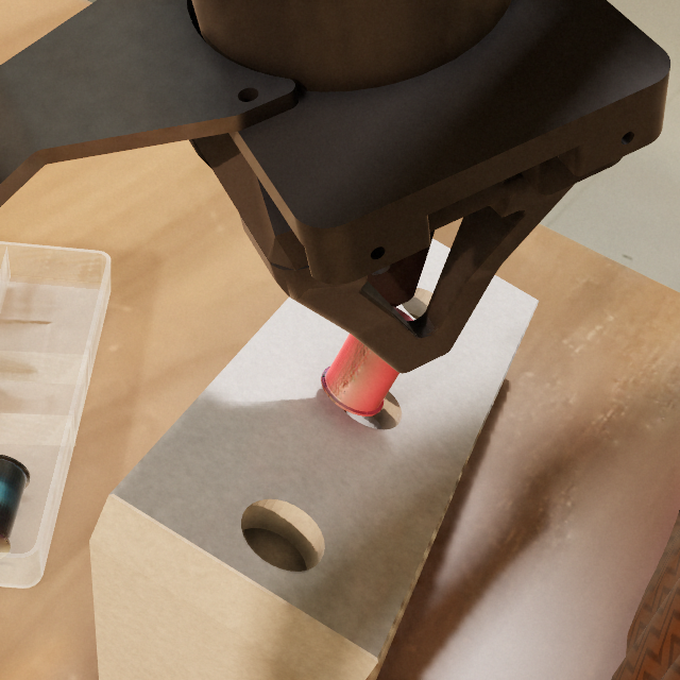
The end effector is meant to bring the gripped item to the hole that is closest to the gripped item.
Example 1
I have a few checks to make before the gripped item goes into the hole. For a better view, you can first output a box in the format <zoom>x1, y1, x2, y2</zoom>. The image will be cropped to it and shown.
<zoom>220, 300, 430, 510</zoom>
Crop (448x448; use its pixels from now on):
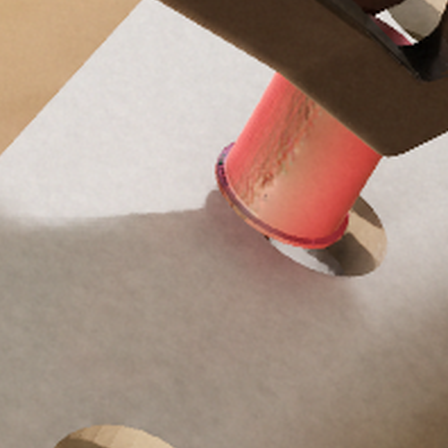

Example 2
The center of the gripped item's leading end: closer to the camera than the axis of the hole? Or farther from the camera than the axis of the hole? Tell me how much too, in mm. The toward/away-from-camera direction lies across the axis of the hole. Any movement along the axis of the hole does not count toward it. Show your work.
Leading end at (280, 198), hole at (316, 218)
Gap along the axis ≈ 3.9 mm
Pushed straight in, it lands at (267, 220)
Its miss has a component of 26.7 px closer to the camera
Scale that way ≈ 4.77 px/mm
Offset = 26.7 / 4.77 = 5.6 mm
Answer: closer, 5.6 mm
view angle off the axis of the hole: 55 degrees
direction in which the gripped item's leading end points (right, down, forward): [-0.41, 0.73, 0.55]
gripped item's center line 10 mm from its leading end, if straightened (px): (314, 137)
